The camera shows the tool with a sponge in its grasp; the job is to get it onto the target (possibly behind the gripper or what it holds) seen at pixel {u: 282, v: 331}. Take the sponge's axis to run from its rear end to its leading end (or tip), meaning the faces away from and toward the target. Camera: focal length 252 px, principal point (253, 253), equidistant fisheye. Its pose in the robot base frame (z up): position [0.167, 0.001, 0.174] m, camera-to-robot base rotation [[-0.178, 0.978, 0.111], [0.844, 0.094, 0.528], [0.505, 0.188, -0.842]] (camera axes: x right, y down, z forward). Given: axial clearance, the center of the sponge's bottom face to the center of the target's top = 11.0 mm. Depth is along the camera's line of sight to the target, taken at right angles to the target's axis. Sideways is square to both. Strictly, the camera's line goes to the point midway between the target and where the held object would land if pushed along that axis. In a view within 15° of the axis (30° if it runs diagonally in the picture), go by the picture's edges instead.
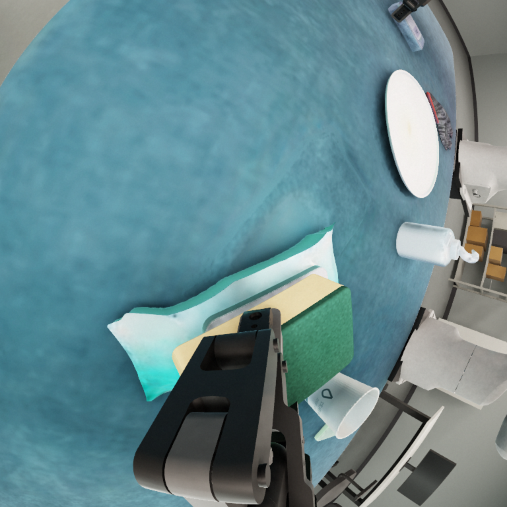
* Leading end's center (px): (262, 348)
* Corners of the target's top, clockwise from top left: (201, 326), (328, 261), (333, 332), (232, 397)
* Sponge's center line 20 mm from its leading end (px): (280, 363)
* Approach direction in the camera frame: [-0.51, -0.19, 0.84]
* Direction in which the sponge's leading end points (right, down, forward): [-0.50, -0.19, 0.84]
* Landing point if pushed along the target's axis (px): (253, 340)
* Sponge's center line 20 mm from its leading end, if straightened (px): (280, 363)

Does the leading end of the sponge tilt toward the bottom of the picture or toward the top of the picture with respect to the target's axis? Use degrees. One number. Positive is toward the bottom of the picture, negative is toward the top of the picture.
0

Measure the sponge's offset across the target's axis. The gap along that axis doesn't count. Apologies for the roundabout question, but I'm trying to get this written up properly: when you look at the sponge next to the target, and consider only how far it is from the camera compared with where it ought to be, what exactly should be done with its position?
Move it farther from the camera

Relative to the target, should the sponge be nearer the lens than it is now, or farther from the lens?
Farther

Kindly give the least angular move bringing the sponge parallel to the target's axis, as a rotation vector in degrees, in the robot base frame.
[0, 0, 0]

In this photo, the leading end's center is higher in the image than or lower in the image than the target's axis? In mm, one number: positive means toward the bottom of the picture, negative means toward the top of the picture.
17.4

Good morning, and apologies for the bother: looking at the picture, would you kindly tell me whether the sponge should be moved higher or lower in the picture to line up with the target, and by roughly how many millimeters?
Higher, by 17.4 mm

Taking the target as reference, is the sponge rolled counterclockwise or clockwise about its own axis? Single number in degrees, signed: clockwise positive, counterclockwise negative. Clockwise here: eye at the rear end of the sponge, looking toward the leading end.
-2

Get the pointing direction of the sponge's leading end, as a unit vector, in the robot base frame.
[0.00, 0.00, -1.00]

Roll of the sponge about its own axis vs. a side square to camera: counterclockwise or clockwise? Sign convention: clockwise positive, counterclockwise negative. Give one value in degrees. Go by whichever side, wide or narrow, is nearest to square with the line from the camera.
22

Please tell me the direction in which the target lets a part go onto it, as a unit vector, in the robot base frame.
[0.00, 0.00, -1.00]

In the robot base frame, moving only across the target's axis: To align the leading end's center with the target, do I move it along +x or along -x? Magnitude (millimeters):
-x, 4.7 mm
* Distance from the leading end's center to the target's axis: 24.0 mm
